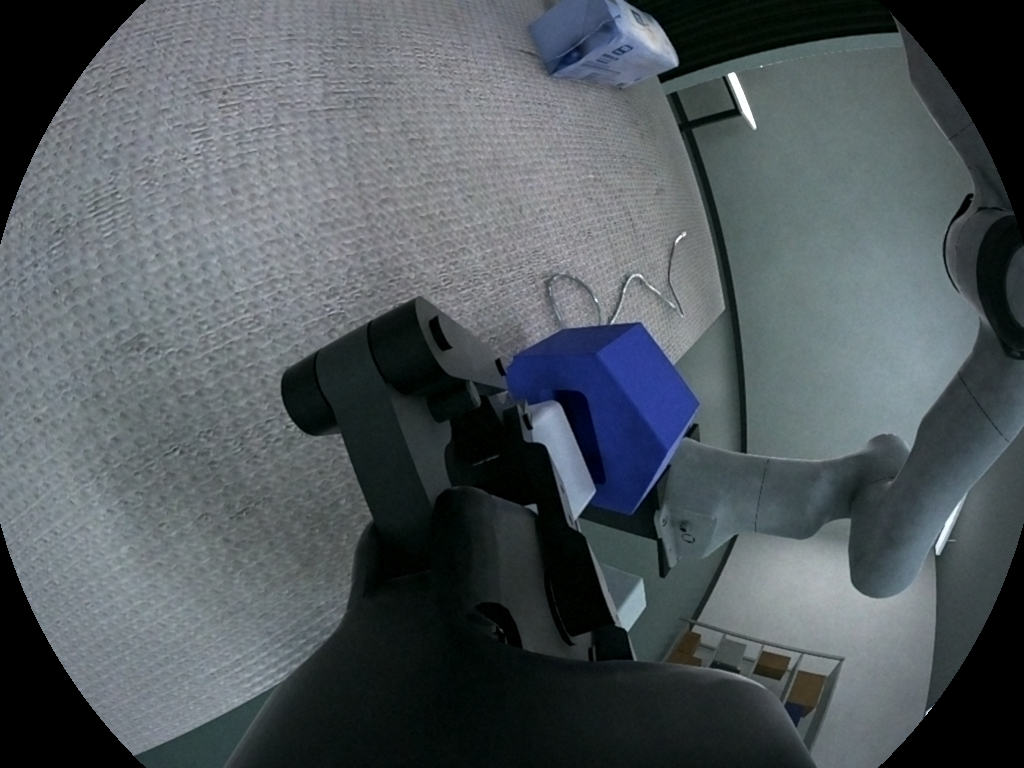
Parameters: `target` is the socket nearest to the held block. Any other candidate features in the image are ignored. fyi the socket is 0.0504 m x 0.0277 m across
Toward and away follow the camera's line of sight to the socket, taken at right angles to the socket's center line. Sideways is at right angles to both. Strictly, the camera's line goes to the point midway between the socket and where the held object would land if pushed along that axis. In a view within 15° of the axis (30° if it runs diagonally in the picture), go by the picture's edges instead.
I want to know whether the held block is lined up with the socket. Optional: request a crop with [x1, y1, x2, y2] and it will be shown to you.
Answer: [440, 340, 620, 520]
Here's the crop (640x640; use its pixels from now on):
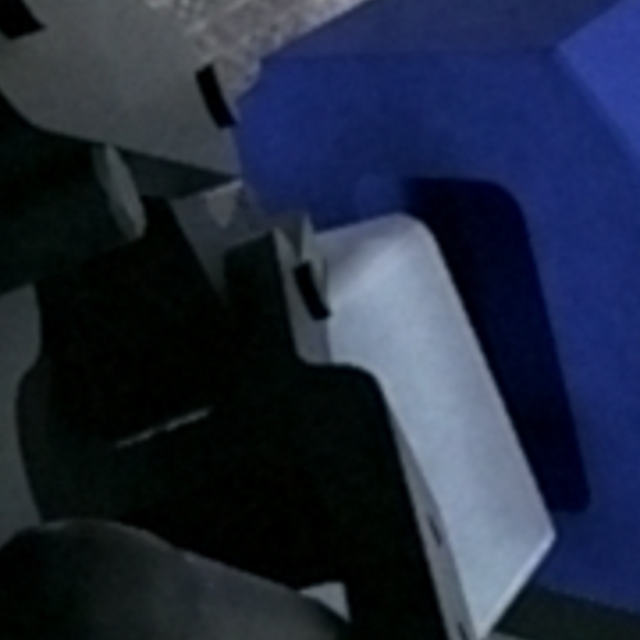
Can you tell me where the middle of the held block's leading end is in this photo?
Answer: (410, 401)
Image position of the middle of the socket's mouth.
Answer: (474, 349)
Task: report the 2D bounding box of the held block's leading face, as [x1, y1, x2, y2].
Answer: [258, 207, 563, 562]
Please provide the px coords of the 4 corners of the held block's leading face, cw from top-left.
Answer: (258, 248), (420, 207), (563, 553), (401, 562)
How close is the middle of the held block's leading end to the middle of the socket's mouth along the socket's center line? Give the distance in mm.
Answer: 11.4 mm
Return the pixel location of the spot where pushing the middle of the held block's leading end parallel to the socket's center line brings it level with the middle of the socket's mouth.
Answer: (463, 355)
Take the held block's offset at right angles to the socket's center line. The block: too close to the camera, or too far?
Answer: Too far
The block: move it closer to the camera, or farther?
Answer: Closer
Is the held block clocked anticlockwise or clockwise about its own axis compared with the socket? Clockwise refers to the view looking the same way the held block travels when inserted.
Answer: anticlockwise
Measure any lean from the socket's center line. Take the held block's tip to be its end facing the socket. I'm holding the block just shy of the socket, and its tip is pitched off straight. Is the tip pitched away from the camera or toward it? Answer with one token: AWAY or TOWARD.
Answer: AWAY
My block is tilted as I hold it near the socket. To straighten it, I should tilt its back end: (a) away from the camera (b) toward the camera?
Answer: a
